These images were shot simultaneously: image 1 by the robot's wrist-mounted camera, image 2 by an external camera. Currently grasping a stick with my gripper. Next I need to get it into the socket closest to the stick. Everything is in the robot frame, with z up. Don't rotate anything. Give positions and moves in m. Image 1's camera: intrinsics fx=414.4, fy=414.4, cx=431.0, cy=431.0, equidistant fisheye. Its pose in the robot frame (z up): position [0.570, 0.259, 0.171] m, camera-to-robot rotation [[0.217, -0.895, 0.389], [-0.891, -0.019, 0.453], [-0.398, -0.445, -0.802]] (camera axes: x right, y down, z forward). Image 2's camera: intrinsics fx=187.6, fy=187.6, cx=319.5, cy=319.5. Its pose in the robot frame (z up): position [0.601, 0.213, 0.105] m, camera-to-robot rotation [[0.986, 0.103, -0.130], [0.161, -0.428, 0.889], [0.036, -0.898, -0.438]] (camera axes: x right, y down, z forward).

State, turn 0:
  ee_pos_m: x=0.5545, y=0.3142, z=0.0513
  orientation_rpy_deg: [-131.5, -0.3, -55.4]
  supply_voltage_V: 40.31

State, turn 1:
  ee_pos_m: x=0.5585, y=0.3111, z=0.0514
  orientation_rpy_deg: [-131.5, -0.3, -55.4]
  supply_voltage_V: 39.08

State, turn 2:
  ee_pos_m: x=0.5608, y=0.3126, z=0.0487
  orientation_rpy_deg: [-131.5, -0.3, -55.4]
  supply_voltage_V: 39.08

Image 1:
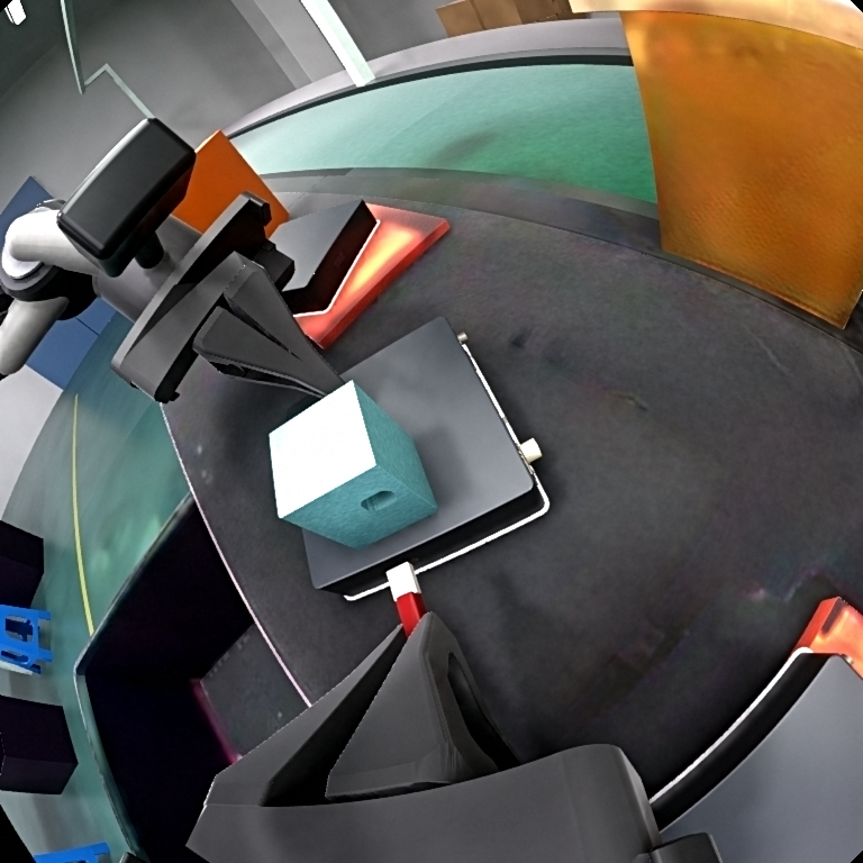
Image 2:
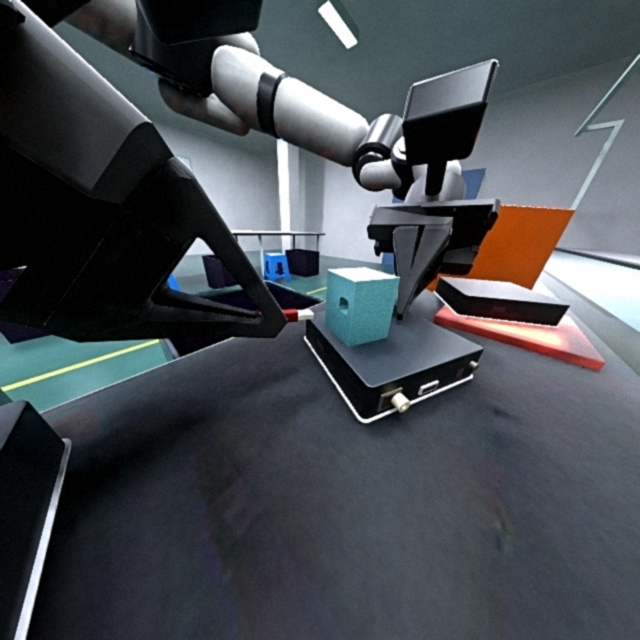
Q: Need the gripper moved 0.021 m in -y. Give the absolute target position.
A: x=0.5608, y=0.2916, z=0.0487

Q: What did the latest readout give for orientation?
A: [-131.5, -0.3, -55.4]

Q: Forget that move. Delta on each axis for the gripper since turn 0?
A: x=0.0063, y=-0.0016, z=-0.0026

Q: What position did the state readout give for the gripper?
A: x=0.5608, y=0.3126, z=0.0487
